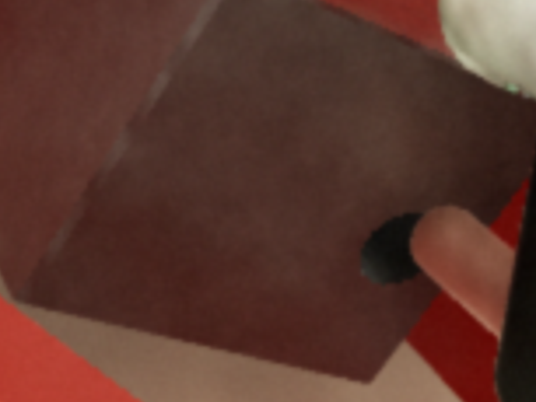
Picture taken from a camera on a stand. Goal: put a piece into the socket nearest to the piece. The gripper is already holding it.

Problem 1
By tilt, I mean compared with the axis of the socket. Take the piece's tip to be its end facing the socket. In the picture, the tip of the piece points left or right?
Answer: left
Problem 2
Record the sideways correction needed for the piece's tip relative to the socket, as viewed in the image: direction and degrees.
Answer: Right, 11°
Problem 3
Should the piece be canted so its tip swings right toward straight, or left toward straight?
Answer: Right
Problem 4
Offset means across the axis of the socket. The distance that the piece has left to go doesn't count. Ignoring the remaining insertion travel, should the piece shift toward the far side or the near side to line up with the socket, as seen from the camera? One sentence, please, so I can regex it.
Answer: It should shift toward the far side.
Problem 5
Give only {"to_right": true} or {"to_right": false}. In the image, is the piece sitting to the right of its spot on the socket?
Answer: {"to_right": true}
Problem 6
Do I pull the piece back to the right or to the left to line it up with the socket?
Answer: left
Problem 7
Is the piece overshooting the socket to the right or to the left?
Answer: right
